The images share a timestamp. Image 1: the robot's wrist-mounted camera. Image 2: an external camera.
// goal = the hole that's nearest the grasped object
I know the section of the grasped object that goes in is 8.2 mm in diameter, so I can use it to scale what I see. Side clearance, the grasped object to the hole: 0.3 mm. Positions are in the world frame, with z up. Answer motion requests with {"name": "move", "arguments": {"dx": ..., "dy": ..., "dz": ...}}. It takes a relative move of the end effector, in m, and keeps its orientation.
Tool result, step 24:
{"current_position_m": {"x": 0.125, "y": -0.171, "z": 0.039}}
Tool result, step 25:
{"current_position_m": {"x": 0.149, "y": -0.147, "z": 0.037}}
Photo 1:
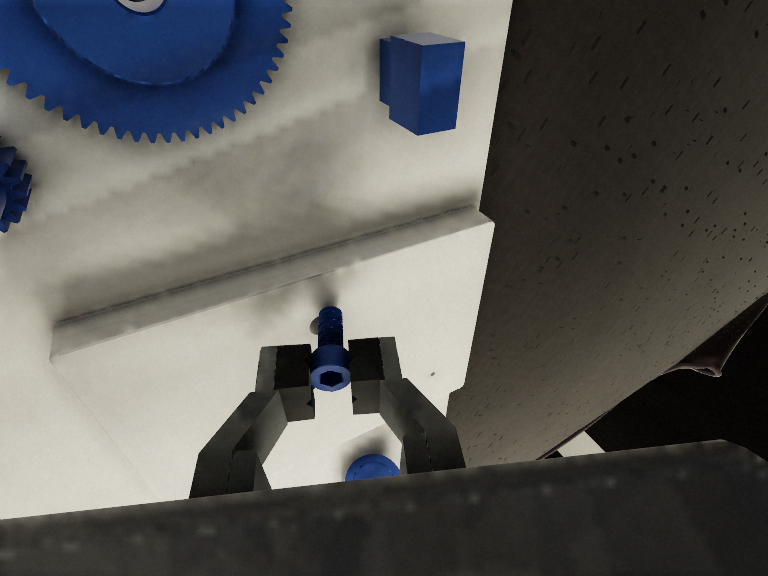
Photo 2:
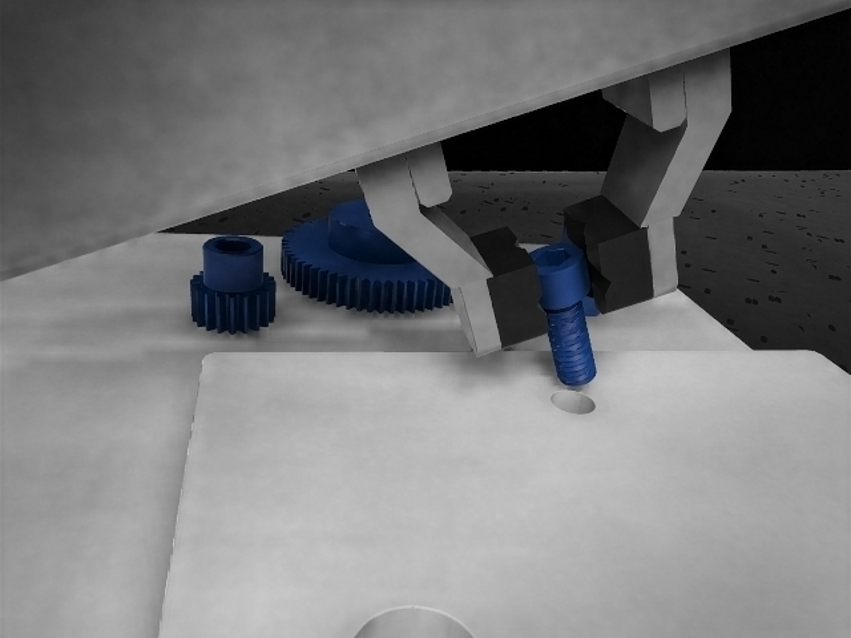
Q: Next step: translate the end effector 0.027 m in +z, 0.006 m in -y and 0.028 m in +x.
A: {"name": "move", "arguments": {"dx": 0.028, "dy": -0.006, "dz": 0.027}}
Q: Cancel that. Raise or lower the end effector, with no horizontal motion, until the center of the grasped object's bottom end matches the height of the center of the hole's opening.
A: {"name": "move", "arguments": {"dx": 0.000, "dy": 0.000, "dz": -0.003}}
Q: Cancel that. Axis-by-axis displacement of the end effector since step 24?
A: {"x": 0.024, "y": 0.024, "z": -0.002}
